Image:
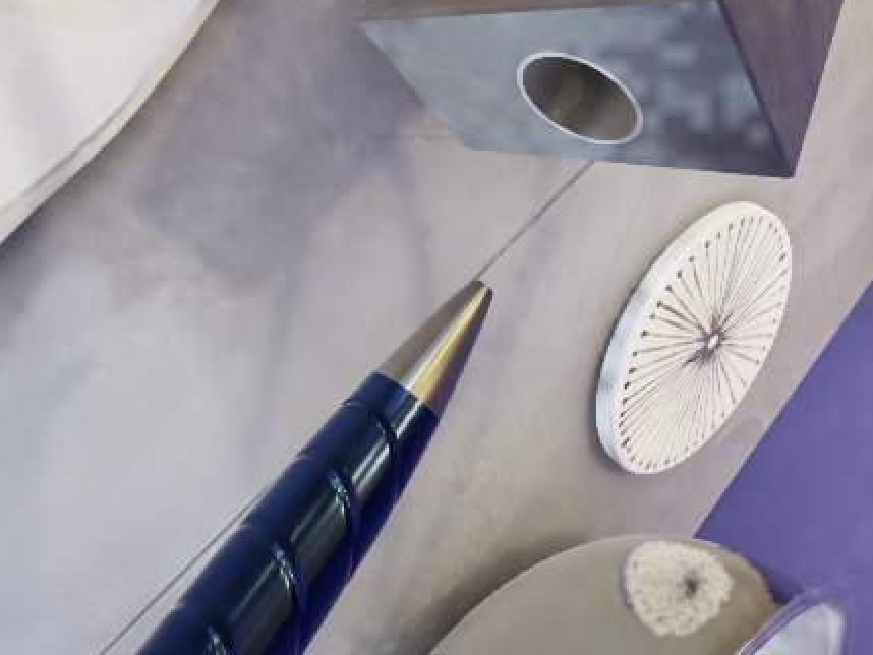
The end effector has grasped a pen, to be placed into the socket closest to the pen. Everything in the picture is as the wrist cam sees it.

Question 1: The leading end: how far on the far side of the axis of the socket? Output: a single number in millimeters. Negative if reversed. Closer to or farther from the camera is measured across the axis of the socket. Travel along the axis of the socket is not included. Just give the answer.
1.6
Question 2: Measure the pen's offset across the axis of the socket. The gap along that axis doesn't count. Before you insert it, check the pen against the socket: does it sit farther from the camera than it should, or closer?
Farther
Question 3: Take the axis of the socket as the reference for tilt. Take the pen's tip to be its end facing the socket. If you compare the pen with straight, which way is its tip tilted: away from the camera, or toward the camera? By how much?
Away from the camera, 6 degrees
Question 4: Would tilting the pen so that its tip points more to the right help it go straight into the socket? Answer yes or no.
no
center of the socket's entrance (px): (578, 101)
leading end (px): (483, 287)
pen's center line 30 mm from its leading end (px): (288, 562)
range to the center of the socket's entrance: 9.1 cm
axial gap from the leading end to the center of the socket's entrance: 26.4 mm
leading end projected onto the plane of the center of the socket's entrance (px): (575, 106)
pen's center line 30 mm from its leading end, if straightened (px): (330, 587)
